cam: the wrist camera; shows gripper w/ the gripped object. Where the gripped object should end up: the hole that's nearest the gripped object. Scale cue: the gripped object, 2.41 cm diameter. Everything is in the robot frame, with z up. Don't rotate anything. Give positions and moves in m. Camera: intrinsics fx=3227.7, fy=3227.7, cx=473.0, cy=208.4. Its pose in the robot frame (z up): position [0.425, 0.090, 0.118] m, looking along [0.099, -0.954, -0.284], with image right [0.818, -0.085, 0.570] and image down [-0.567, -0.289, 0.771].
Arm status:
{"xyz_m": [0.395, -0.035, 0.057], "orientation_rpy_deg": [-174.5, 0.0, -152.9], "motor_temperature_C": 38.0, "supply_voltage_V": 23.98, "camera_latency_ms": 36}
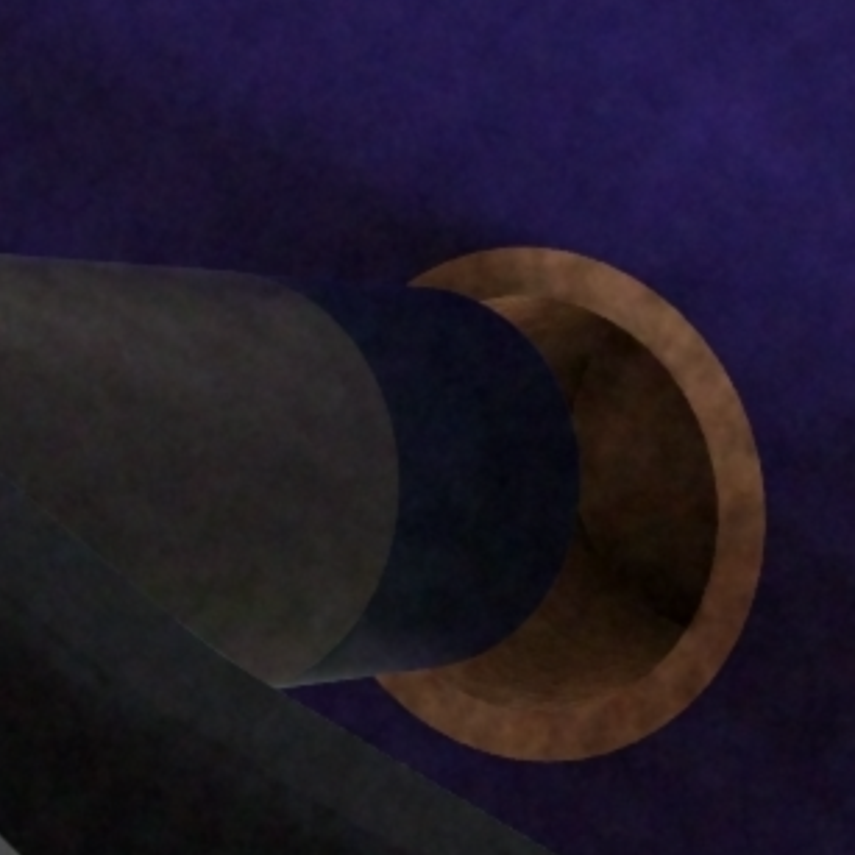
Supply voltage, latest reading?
23.98 V
